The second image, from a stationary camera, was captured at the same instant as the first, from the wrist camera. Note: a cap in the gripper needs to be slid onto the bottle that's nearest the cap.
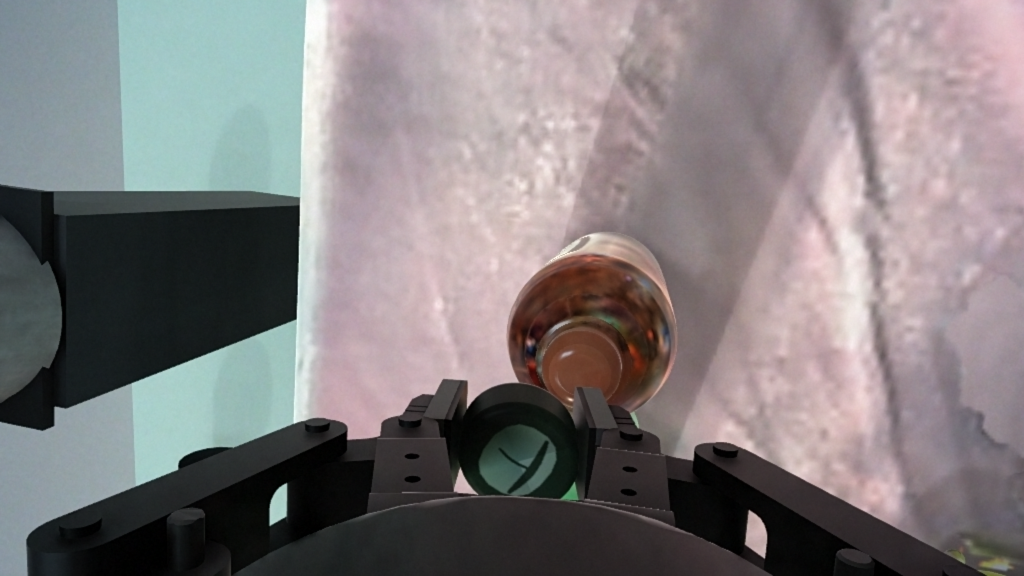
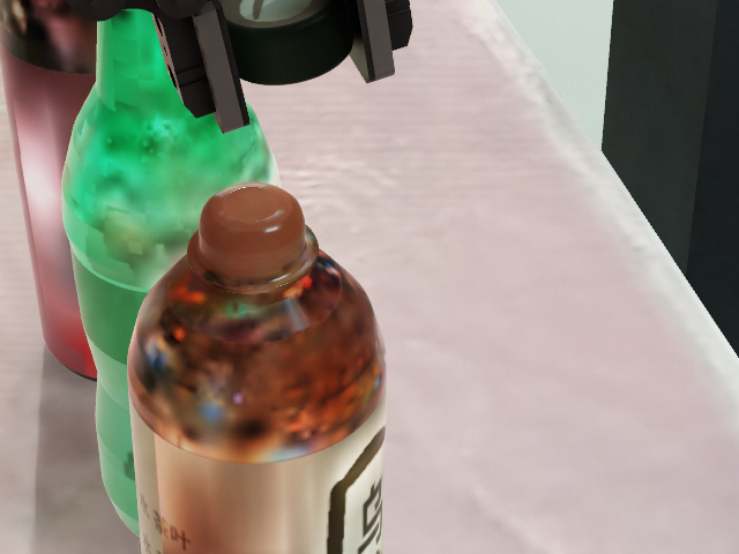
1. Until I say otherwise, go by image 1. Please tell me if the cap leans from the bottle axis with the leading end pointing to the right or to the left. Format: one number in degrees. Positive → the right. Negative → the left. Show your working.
Leading end at (518, 431)
10 mm back along its center line: (517, 449)
If it were straight, that would be at (512, 445)
The difference has a component of 6.5 px to the right
At about 3.93 px/mm, that's 6.5 / 3.93 = 1.7 mm
Its tail end leans asin(1.7 / 10) = 10° that way, so its leading end points to the left
Answer: -10
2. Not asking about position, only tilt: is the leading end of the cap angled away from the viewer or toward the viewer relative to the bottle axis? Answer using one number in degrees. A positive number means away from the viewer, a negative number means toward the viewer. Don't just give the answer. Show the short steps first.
Leading end at (518, 431)
10 mm back along its center line: (517, 449)
If it were straight, that would be at (512, 445)
The difference has a component of 1.7 px away from the viewer
At about 3.66 px/mm, that's 1.7 / 3.66 = 0.5 mm
Its tail end leans asin(0.5 / 10) = 3° that way, so its leading end points toward the viewer
Answer: -3
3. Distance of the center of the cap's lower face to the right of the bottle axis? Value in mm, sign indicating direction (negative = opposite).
-10.9
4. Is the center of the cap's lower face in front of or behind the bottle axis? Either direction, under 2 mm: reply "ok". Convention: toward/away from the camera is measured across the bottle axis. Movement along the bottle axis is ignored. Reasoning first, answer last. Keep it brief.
Image 1: leading end at (518, 431), bottle at (579, 375)
Image 2: leading end at (290, 54), bottle at (251, 203)
Let g be the gap along the axis, d the offset away from image 1's camera, and s the offset to the right in image 1
s ≈ -10.9 mm
In image 1 it looks 19.2 mm out along the axis: 0.29 g + 0.95 d + 0.09 s = 19.2
In image 2 it looks 35.0 mm out along the axis: 0.79 g + 0.61 d = 35.0
Solving: g = 36.5 mm, d = 10.1 mm
Answer: Behind
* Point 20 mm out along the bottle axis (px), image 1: (574, 394)
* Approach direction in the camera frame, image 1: [0.18, -0.15, 0.97]
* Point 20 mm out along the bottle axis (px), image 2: (248, 137)
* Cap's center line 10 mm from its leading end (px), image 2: (282, 19)
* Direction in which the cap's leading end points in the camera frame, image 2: [0.17, 0.78, 0.60]
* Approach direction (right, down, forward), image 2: [0.00, 0.77, 0.64]
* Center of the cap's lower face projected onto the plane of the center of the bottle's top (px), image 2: (293, 177)
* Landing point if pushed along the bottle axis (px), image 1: (537, 390)
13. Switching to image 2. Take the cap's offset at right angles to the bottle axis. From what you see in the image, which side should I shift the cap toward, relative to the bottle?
The left
